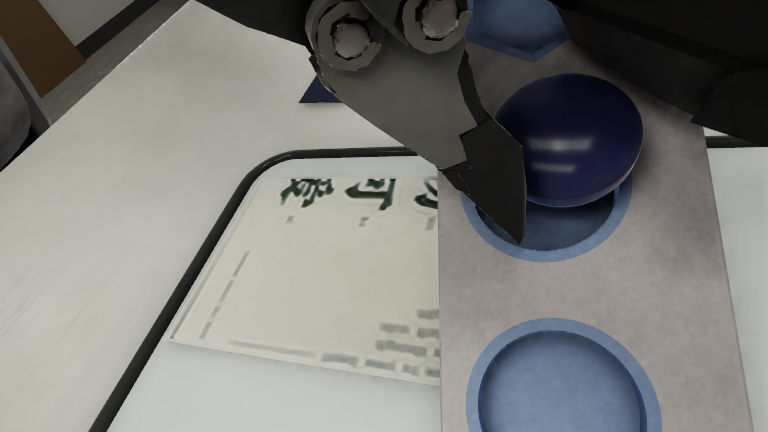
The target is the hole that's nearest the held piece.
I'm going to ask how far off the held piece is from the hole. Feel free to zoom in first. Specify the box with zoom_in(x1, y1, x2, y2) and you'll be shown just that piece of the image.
zoom_in(390, 0, 730, 340)
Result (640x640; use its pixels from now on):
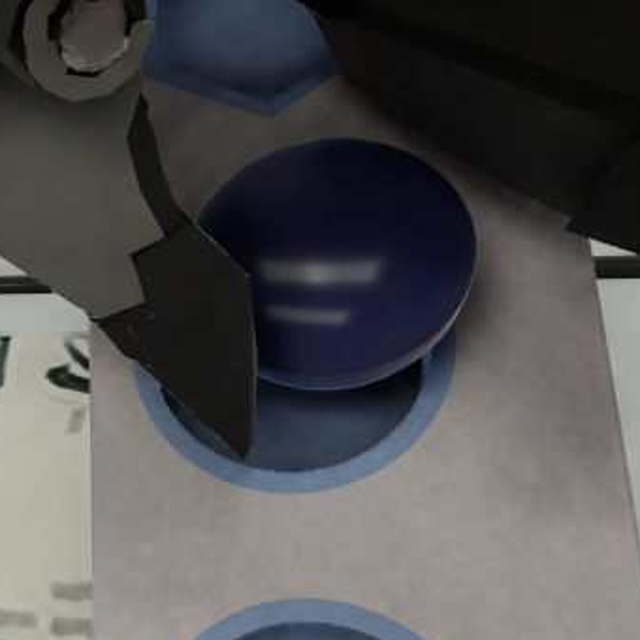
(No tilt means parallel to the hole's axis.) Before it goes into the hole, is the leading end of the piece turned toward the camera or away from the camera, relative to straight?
toward
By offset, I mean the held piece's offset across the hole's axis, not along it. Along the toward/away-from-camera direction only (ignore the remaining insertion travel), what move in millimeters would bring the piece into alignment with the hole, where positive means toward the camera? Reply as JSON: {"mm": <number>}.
{"mm": 5.9}
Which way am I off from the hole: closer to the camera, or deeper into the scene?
Deeper into the scene.
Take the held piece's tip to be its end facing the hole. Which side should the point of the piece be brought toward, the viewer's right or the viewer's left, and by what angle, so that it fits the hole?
The viewer's left, 2.1°
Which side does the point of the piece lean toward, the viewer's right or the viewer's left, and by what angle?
The viewer's right, 2.1°
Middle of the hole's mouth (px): [285, 341]
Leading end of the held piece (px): [322, 279]
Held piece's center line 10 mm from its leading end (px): [324, 231]
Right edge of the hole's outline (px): [431, 349]
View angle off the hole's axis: 18.2 deg
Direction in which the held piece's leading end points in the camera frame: [0.30, 0.38, 0.87]
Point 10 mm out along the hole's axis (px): [286, 313]
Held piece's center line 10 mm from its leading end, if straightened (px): [327, 243]
